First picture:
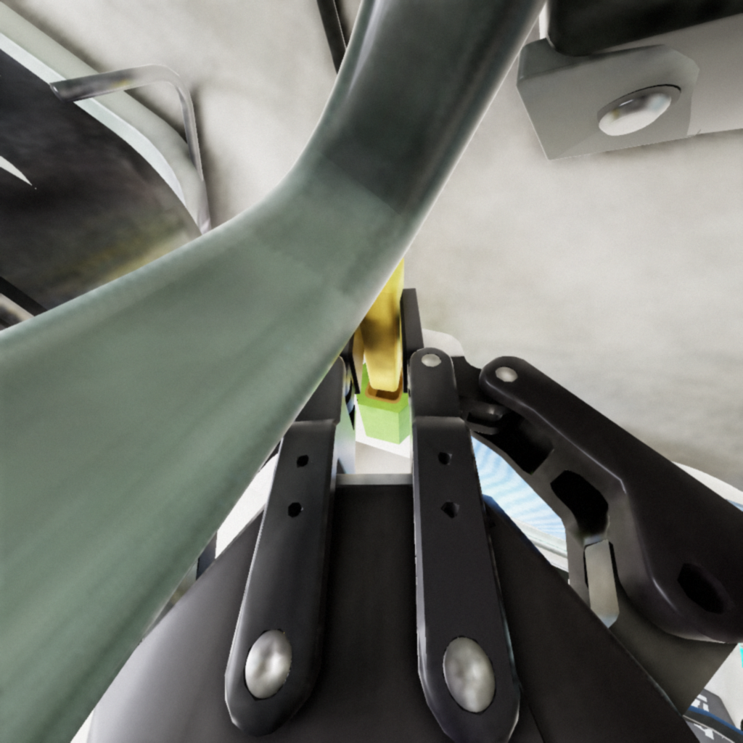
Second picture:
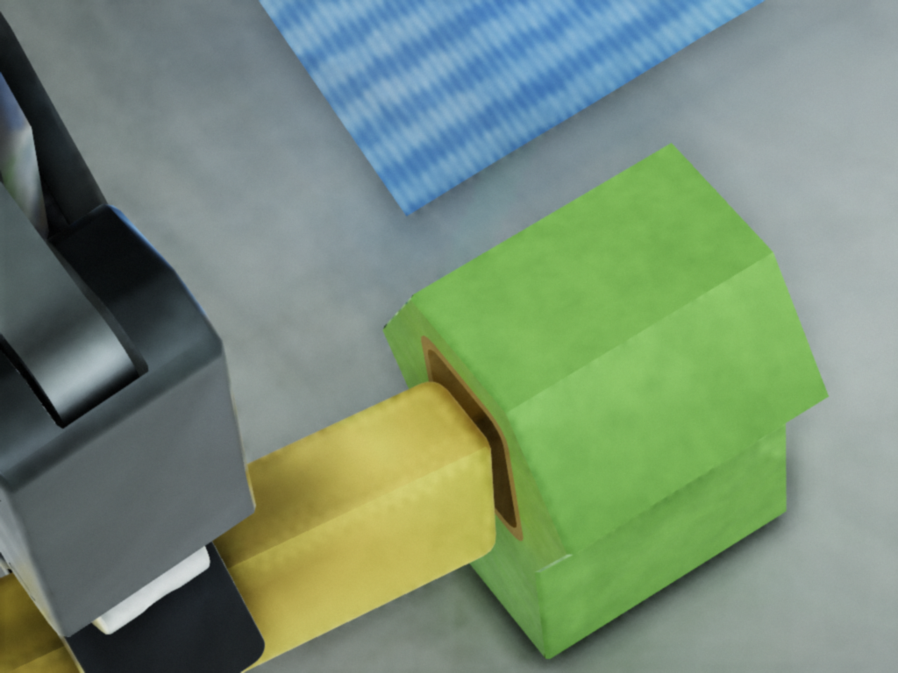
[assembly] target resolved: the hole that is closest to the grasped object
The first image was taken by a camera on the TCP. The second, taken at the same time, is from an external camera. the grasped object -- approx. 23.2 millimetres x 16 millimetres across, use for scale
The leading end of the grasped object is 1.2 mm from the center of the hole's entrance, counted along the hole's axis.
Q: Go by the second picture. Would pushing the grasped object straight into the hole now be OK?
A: No. Tilt the grasped object's rear end 6 deg down in the image and 5 deg farther from the camera, pivoting on its leading end. Roll it 5 deg clockwise, as seen from its rear end. Shift the grasped object 2 mm up in the image and 2 mm closer to the camera. Then guide it straight in.
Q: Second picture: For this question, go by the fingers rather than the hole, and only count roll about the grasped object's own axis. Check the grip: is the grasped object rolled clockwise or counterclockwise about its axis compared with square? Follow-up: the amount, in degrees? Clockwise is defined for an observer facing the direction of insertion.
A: 11 deg clockwise
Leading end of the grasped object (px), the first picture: (386, 374)
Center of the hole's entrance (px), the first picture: (387, 380)
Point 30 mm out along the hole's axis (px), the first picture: (384, 344)
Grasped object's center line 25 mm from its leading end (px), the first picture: (384, 350)
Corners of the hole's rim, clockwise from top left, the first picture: (378, 361), (407, 366), (397, 401), (366, 394)
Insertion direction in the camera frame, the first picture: [0.10, 0.61, 0.78]
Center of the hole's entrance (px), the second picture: (472, 439)
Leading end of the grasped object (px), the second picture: (471, 461)
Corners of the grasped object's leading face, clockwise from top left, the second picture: (439, 370), (497, 441), (503, 550), (447, 480)
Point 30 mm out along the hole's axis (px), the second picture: (282, 554)
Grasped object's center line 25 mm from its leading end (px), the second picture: (308, 538)
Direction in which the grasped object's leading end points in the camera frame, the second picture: [0.86, -0.40, 0.32]
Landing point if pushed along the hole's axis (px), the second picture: (478, 456)
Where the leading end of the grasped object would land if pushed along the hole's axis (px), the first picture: (386, 375)
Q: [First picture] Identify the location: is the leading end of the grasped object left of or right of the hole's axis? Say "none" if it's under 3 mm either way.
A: none
